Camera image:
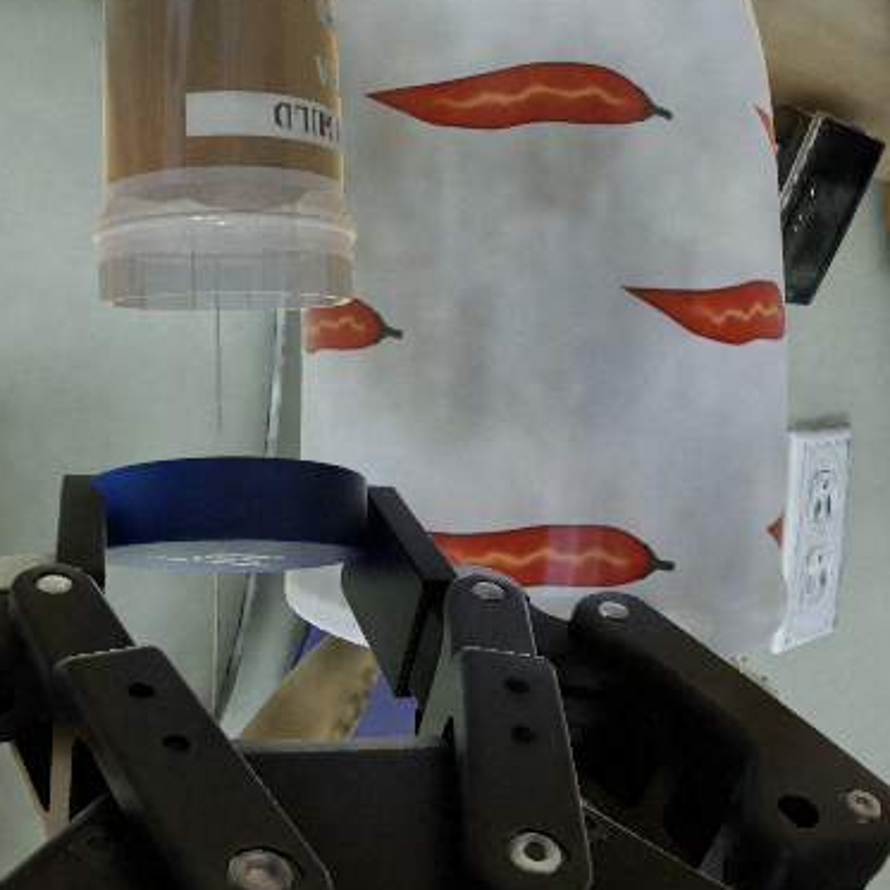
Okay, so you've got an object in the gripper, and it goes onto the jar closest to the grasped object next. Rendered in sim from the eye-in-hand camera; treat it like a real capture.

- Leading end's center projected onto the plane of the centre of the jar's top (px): x=225, y=304
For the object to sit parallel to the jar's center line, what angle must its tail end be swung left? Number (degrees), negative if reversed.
1
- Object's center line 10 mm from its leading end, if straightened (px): x=226, y=542
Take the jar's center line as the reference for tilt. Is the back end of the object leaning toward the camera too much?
Yes
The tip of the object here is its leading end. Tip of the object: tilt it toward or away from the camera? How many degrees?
Toward, 18°
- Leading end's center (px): x=227, y=487
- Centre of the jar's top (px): x=225, y=303
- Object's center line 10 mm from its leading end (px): x=227, y=542
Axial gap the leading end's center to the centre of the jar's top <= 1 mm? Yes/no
No
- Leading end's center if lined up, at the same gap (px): x=226, y=488
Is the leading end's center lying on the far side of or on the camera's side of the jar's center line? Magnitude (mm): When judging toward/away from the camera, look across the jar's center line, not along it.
Can't tell exactly from this view: somewhere between 3.0 mm to the camera's side and 20.0 mm to the far side. I'd look again from closer, or from another side.
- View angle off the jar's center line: 86 degrees
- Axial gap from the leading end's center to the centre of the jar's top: 32.6 mm
